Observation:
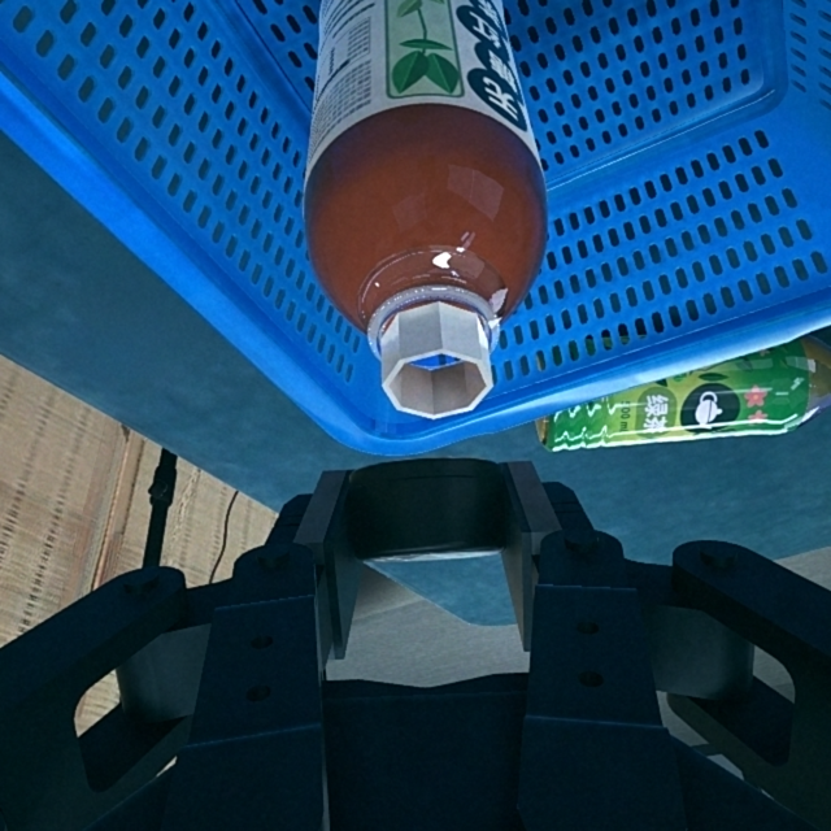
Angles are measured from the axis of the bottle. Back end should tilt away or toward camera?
toward
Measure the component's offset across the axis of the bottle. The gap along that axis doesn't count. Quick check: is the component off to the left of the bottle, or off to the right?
It's off to the left.
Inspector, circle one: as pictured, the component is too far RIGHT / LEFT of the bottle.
Left
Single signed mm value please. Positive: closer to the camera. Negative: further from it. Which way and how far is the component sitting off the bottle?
5.0
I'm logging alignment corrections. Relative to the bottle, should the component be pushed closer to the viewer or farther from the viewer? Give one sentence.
It should be pushed farther from the viewer.
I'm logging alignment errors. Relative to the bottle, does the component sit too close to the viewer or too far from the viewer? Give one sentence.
It sits too close to the viewer.
